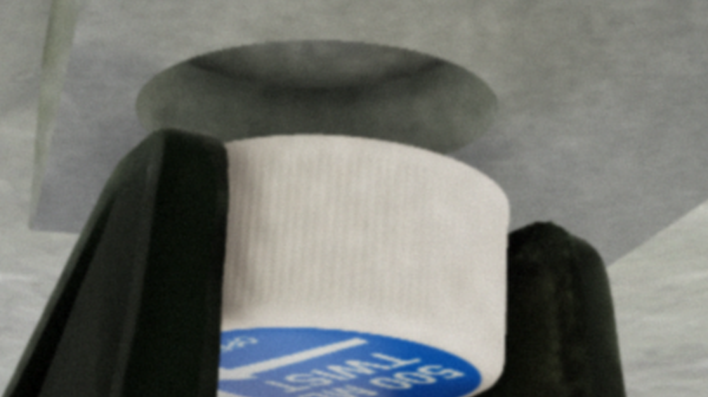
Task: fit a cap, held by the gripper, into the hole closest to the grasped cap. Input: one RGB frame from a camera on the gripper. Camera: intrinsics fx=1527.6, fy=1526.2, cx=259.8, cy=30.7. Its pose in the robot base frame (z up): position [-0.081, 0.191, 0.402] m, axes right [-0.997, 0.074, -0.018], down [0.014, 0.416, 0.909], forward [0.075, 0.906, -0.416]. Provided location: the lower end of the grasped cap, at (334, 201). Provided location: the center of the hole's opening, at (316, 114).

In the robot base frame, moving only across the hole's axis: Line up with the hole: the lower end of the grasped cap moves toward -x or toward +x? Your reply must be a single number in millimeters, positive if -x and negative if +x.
-1.4
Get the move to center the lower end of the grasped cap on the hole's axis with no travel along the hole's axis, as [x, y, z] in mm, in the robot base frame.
[1.4, -2.8, 0.0]
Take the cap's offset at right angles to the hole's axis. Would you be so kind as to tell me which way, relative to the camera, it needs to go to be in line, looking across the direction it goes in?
Toward the camera
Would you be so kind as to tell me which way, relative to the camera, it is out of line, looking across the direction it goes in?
Away from the camera
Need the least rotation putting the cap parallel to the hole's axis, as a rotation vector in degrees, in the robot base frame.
[-2, -3, 0]
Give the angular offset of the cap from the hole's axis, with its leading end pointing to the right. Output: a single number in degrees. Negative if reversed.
+3
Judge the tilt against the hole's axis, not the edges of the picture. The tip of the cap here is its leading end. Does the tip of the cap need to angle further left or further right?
Further left
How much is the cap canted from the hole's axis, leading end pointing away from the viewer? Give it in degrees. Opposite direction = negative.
+2
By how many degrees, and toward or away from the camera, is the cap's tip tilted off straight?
2 degrees, away from the camera.
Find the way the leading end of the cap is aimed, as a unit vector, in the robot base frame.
[-0.06, 0.04, -1.00]
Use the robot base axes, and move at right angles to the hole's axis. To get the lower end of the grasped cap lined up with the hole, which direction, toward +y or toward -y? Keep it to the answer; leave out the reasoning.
-y
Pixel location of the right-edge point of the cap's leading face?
(508, 212)
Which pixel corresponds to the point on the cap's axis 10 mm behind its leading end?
(327, 314)
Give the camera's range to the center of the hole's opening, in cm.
13.3 cm
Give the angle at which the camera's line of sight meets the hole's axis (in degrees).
69
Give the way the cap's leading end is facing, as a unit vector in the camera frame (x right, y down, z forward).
[0.08, -0.89, 0.45]
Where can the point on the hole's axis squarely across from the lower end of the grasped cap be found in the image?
(316, 191)
